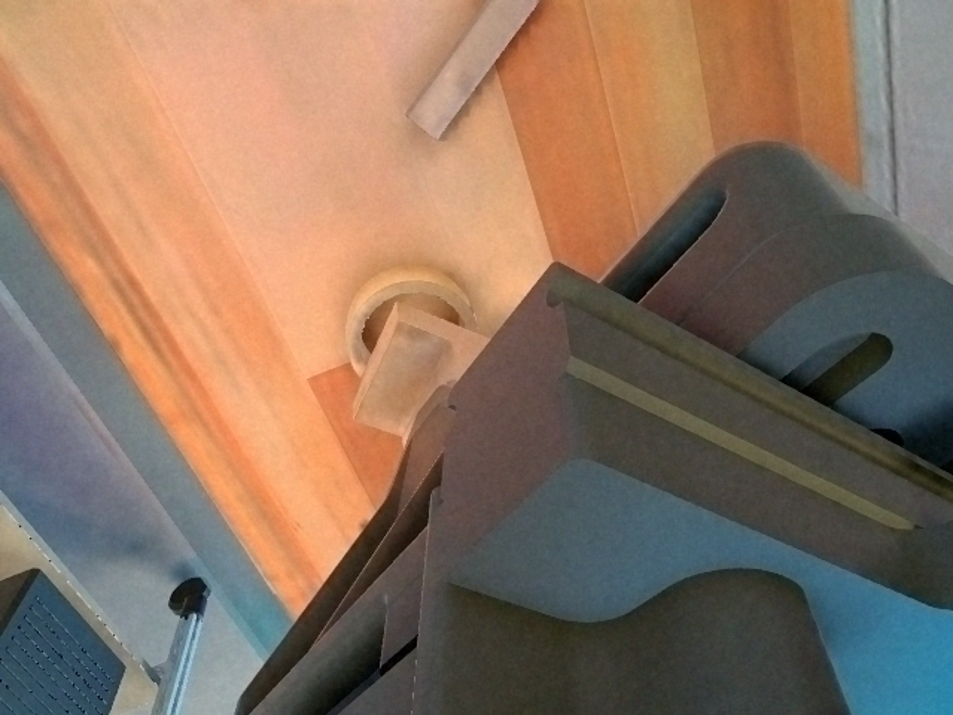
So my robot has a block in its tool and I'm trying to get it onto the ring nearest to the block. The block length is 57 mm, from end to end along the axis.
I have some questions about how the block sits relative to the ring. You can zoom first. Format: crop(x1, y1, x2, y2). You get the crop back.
crop(270, 220, 580, 530)
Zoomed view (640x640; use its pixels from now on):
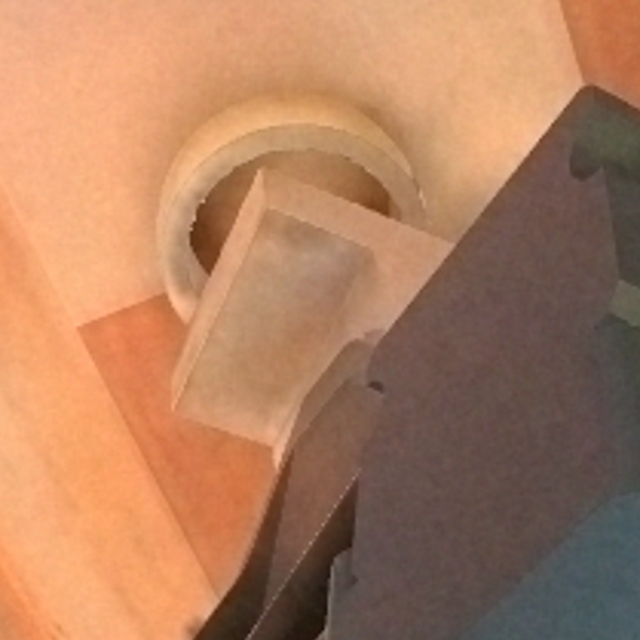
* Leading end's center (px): [316, 302]
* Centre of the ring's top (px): [297, 254]
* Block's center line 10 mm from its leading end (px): [322, 335]
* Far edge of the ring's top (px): [325, 372]
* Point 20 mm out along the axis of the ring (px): [311, 312]
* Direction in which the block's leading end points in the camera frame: [-0.15, -0.40, 0.90]
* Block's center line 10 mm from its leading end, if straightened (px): [324, 336]
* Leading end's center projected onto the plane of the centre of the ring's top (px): [300, 236]
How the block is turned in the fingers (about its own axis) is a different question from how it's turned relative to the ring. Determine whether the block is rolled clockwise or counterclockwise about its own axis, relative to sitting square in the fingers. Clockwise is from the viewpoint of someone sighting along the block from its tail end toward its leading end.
Counterclockwise
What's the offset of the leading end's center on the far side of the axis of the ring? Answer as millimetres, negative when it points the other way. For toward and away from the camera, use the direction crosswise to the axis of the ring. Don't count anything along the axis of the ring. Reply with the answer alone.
-2.8
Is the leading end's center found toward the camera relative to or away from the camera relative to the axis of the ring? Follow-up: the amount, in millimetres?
2.8 mm toward
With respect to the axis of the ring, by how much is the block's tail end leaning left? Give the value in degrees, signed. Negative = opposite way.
1
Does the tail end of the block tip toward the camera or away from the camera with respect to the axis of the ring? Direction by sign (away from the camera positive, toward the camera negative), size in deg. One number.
-1
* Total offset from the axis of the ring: 2.9 mm
